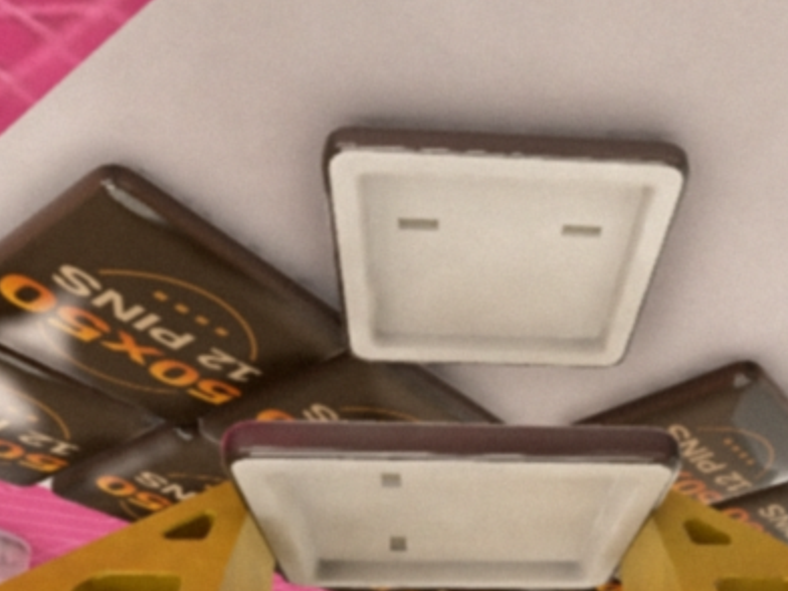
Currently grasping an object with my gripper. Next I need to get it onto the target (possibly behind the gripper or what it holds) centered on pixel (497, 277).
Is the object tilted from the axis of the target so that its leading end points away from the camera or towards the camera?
Towards

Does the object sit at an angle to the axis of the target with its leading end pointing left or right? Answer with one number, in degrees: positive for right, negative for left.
0

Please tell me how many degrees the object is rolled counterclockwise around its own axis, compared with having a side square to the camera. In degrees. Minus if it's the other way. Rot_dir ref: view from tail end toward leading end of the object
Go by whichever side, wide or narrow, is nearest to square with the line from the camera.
-1

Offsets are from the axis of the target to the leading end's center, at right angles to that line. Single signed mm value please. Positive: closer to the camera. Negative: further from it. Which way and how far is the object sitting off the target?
6.0

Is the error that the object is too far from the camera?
No

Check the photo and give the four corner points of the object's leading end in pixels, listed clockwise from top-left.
x=237, y=407, x=667, y=415, x=597, y=549, x=297, y=547

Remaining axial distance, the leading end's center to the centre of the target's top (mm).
40.0 mm

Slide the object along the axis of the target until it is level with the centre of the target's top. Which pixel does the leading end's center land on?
x=452, y=251

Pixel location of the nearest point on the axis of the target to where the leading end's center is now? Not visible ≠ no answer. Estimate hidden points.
x=503, y=510
